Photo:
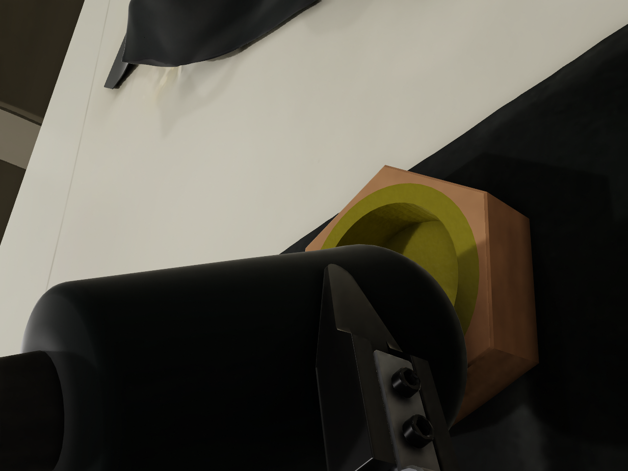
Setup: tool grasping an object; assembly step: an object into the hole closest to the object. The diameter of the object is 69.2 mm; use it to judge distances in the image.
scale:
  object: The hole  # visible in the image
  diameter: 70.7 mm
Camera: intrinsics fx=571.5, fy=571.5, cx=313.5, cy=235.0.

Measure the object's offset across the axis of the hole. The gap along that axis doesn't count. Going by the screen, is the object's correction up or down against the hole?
The correction is up on the screen.
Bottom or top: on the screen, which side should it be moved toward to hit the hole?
top
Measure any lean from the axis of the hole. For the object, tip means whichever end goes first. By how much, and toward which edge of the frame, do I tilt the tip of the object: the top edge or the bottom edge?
15° toward the bottom edge
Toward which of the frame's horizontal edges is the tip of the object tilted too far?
Toward the top edge
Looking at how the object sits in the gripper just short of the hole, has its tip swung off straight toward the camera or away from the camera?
Its tip has swung 6° away from the camera.
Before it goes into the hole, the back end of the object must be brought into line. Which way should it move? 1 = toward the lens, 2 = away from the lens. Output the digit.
2
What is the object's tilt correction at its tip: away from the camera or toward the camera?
The tip needs 6° toward the camera.
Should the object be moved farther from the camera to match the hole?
Yes
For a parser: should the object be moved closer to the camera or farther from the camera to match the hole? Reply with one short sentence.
It should be moved farther from the camera.
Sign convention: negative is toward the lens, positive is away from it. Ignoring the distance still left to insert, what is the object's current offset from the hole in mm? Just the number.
-29
